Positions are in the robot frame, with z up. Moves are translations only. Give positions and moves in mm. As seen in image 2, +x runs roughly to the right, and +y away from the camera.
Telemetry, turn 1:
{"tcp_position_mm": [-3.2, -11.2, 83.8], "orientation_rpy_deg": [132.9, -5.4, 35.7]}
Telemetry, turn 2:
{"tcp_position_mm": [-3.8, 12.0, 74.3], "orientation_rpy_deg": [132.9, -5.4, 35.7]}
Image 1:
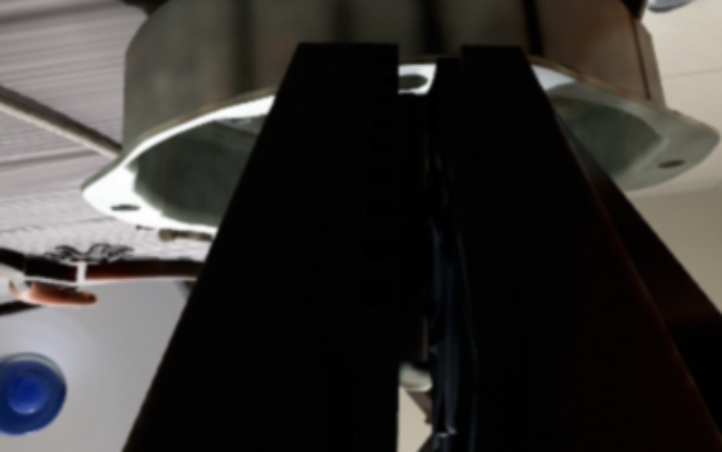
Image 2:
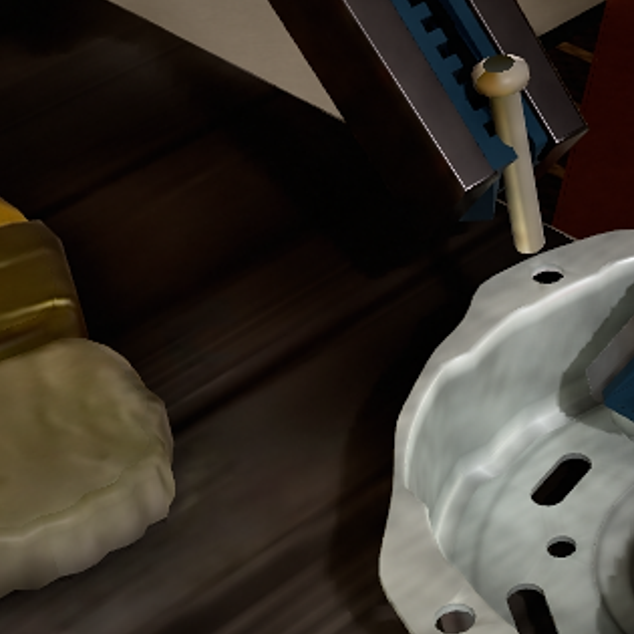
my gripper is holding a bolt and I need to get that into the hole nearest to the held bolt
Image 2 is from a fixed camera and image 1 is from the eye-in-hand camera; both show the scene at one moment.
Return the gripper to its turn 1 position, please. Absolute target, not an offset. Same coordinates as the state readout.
[-3.2, -11.2, 83.8]
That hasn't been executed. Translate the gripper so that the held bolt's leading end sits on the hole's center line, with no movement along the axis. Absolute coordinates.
[-1.6, 9.5, 74.3]
